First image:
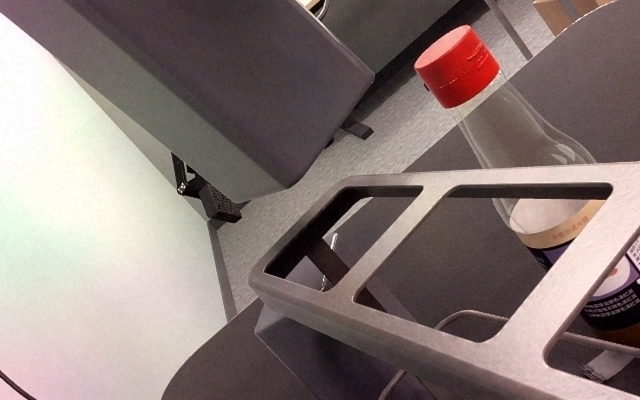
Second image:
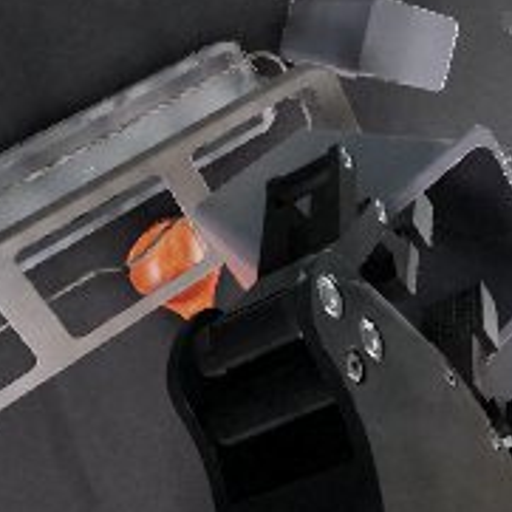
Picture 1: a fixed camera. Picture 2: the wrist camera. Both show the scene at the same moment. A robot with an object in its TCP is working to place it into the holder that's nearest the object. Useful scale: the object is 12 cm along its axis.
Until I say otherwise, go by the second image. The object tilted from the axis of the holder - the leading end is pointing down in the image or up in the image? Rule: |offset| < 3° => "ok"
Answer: down
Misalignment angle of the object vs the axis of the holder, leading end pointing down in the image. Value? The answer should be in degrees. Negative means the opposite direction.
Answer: 8
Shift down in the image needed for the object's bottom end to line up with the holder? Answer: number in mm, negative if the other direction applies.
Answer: -11.3
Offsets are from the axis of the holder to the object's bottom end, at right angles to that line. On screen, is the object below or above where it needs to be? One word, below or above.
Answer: below
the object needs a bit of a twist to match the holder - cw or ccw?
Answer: cw
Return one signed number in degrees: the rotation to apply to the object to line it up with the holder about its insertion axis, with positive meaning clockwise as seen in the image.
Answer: 4
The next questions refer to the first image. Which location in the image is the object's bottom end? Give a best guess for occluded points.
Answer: [301, 144]
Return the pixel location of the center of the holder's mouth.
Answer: [336, 232]
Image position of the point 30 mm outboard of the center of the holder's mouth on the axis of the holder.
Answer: [278, 167]
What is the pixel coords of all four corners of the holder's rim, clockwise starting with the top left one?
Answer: [342, 186], [428, 185], [329, 295], [260, 272]
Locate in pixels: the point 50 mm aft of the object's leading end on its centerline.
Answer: [173, 32]
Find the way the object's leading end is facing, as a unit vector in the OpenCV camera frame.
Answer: [0.73, 0.63, 0.26]
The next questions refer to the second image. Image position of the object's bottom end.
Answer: [279, 208]
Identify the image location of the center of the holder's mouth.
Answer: [274, 159]
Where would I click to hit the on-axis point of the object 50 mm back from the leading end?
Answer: [328, 230]
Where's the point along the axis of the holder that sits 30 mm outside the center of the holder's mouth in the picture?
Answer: [297, 175]
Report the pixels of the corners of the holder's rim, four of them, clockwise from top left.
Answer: [186, 153], [310, 82], [350, 165], [236, 238]
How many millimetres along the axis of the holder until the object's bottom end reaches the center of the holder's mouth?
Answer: 33.1 mm
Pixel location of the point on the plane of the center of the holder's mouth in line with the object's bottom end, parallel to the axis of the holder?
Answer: [254, 187]
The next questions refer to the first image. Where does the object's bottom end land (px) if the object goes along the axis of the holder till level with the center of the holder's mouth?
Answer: [367, 221]
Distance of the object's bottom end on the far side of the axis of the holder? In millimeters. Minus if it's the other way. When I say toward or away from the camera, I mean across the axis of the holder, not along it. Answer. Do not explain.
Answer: -10.9
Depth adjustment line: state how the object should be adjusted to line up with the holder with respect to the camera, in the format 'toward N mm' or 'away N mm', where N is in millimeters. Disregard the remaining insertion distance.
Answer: away 10.9 mm
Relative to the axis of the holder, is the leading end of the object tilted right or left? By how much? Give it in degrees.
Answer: right, 8°
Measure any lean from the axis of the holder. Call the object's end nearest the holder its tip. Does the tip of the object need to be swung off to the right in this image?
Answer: No.
